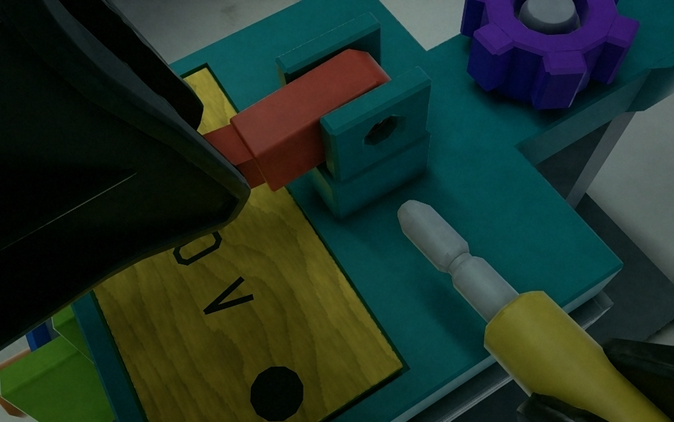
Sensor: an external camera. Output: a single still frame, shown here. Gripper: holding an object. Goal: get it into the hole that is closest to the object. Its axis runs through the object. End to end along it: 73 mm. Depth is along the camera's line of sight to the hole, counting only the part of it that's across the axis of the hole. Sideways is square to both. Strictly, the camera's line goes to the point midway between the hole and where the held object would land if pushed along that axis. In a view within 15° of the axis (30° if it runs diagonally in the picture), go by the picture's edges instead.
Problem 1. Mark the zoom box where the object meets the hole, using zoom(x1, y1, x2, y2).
zoom(300, 40, 580, 320)
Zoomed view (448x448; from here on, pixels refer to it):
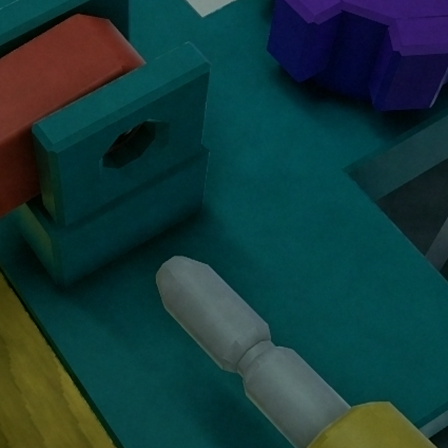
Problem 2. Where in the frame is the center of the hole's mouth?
(134,150)
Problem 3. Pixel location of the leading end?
(168,268)
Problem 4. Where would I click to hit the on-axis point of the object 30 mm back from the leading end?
(314,419)
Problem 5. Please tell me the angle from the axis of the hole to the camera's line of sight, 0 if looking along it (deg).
61°
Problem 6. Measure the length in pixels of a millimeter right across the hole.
6.6
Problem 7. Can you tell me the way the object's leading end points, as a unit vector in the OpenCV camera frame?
[-0.56, -0.64, 0.52]
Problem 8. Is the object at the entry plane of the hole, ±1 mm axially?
no
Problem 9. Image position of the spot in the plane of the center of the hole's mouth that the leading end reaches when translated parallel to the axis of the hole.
(100,175)
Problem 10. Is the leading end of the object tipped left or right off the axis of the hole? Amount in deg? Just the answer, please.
left, 7°
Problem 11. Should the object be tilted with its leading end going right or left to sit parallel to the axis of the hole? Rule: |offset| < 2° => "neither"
right
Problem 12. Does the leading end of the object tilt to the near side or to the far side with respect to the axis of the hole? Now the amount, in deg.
far side, 5°
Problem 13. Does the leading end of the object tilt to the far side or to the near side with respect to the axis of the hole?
far side
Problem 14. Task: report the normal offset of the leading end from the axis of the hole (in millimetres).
6.4 mm
